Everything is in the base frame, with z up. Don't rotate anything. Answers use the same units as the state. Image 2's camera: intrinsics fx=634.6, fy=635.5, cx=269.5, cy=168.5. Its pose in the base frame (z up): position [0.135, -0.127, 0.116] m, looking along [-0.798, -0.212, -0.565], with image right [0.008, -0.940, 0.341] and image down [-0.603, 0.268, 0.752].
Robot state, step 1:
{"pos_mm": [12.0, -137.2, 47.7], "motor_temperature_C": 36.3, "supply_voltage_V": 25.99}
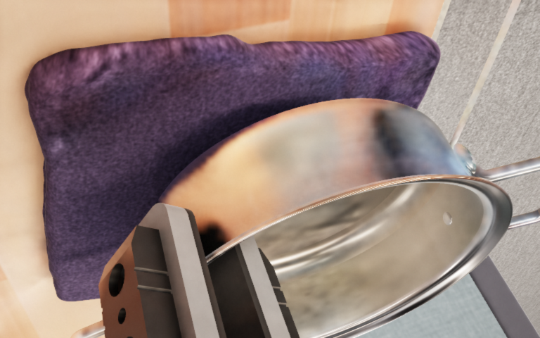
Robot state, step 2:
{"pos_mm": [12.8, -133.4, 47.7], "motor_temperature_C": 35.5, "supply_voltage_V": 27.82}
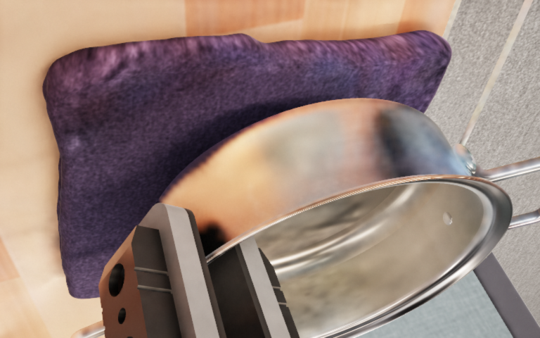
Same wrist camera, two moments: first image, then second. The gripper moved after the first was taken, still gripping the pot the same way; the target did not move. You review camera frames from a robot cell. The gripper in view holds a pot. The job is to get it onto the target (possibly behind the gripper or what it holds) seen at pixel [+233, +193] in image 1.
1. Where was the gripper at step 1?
[12.0, -137.2, 47.7]

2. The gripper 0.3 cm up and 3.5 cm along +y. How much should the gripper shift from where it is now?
[0.0, 35.0, 3.0]

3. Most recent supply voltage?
27.82 V
